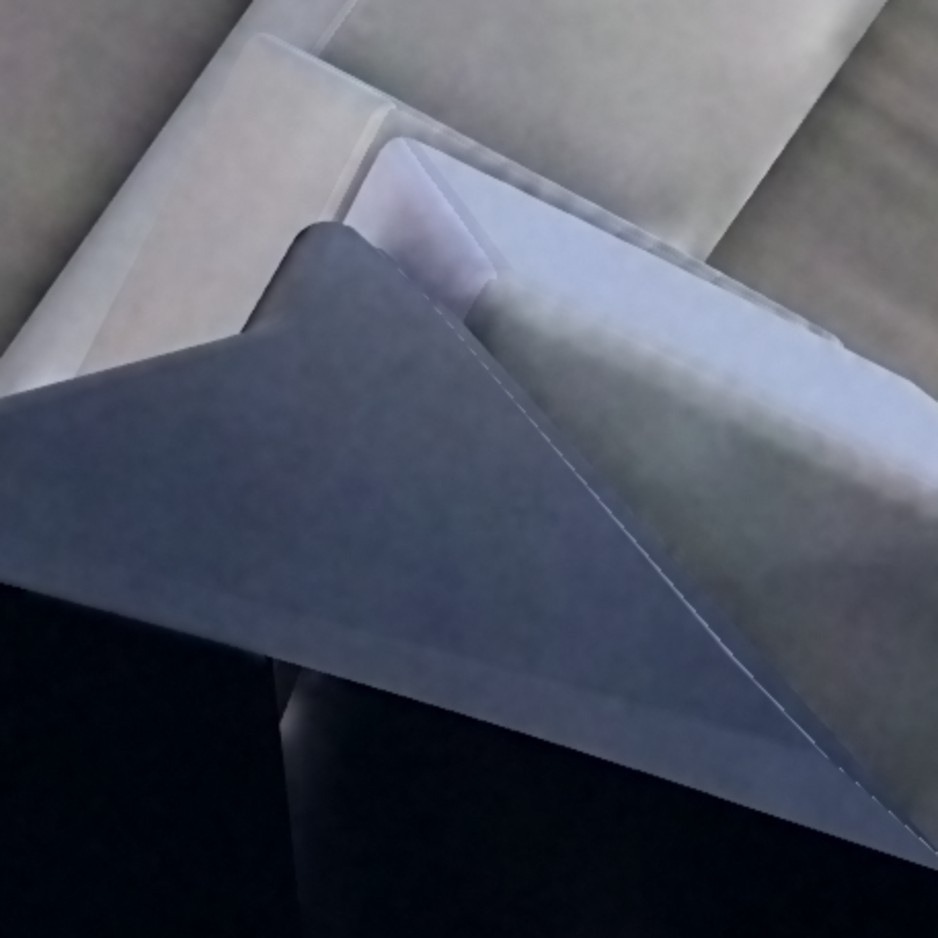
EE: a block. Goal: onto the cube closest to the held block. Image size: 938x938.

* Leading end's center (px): (525, 533)

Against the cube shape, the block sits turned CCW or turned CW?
CCW

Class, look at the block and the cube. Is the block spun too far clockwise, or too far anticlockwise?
anticlockwise

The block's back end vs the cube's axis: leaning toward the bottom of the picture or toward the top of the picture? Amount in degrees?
Up, 2 degrees
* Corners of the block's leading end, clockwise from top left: (393, 120), (925, 387), (641, 898), (102, 686)

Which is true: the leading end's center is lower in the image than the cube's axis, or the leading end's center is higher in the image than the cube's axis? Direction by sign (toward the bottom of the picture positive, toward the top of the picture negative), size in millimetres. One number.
0.4
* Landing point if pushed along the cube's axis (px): (499, 506)
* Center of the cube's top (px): (505, 498)

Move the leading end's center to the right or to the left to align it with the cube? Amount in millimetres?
Right, 0.3 mm
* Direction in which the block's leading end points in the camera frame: [-0.21, -0.24, 0.95]
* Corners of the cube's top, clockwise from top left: (392, 97), (870, 352), (603, 843), (95, 661)
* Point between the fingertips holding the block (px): (628, 409)
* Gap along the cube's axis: 3.9 mm
